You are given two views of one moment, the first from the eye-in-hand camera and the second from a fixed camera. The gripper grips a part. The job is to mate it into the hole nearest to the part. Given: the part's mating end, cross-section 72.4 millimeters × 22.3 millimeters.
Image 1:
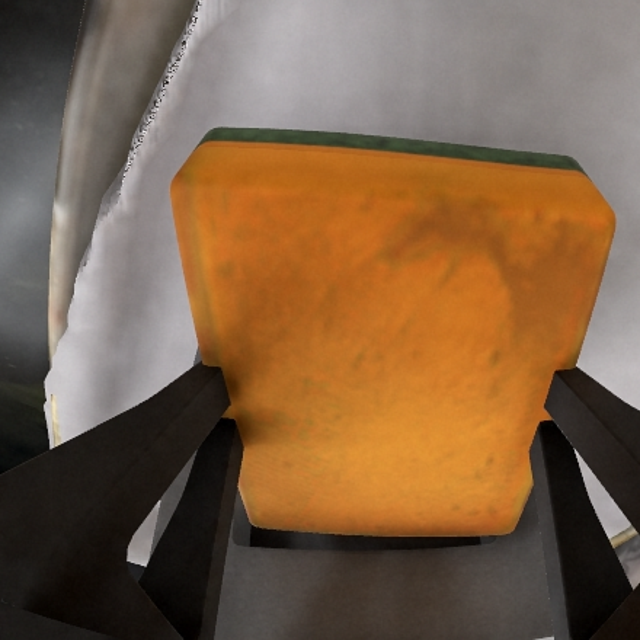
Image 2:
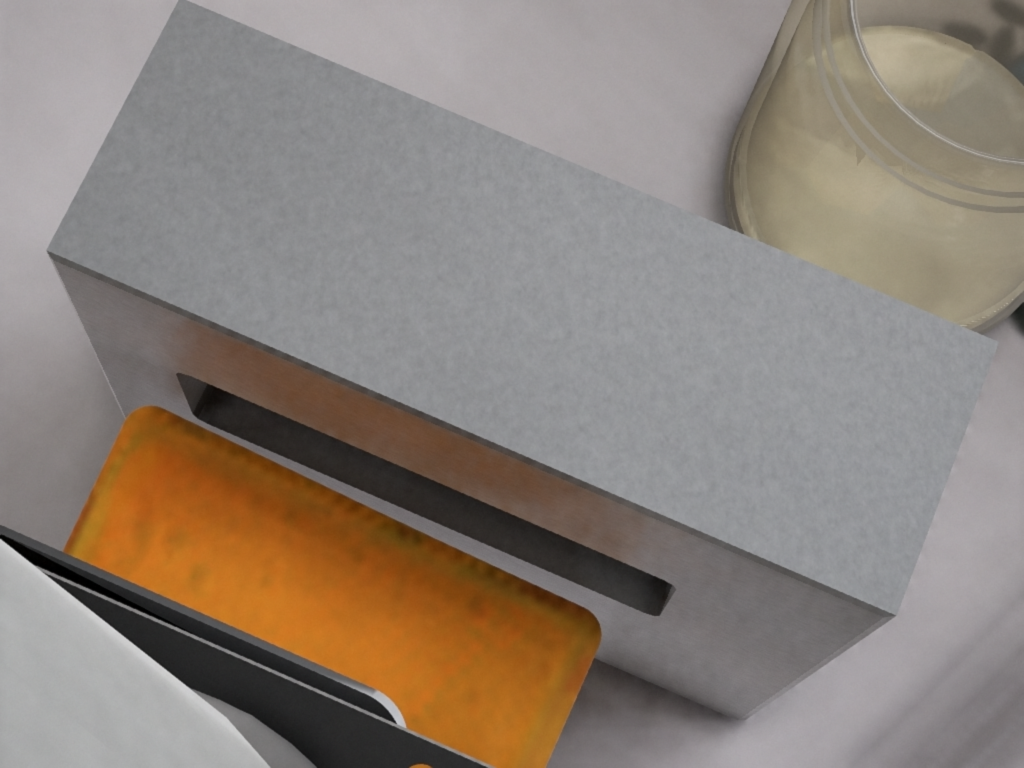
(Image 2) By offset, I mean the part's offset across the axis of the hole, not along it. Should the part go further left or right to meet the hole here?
right
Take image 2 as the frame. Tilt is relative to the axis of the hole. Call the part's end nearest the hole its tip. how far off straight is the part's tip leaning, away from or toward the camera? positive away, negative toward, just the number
-6°
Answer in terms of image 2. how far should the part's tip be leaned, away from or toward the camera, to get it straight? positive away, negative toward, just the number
+6°
